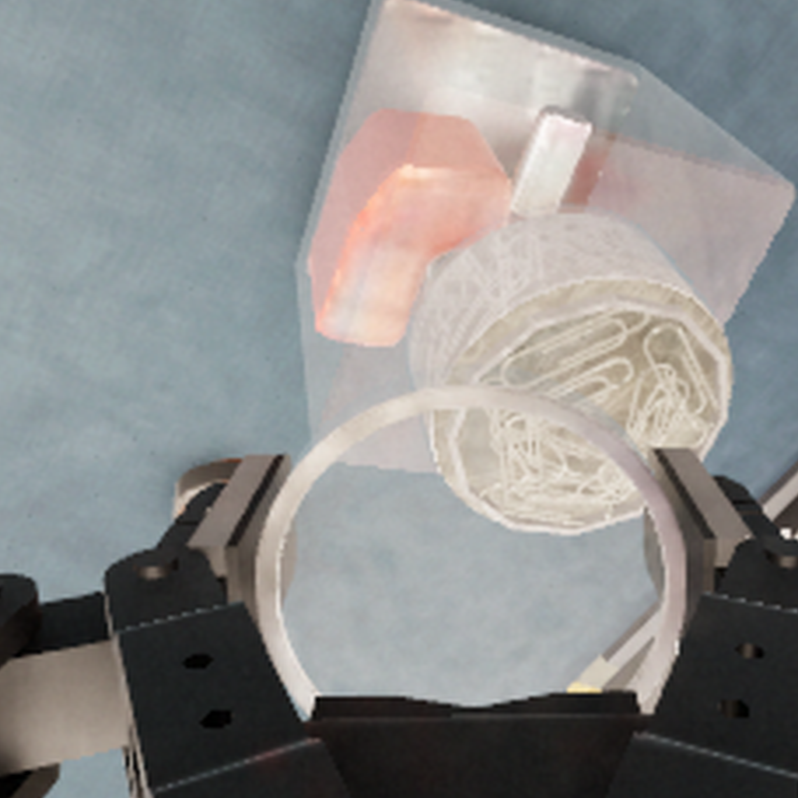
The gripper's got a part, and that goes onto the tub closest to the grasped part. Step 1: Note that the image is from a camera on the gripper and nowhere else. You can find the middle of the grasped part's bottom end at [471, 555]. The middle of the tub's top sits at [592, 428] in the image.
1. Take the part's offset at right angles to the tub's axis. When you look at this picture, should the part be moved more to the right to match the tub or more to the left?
right

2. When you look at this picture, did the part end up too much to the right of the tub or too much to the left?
left

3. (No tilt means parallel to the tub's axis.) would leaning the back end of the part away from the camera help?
yes

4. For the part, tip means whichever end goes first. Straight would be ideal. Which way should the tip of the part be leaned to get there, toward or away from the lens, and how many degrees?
Toward the lens, 22.9°

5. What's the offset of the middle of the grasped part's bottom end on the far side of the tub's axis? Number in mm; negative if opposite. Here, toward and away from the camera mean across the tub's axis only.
-10.1

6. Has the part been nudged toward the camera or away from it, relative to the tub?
Toward it

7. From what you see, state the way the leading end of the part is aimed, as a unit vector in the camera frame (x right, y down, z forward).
[-0.02, -0.22, 0.98]

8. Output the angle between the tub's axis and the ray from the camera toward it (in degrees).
43.7°

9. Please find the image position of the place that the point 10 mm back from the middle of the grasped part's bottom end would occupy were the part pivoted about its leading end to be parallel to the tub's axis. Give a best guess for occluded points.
[486, 606]

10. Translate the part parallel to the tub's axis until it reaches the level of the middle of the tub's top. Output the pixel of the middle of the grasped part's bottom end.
[440, 444]
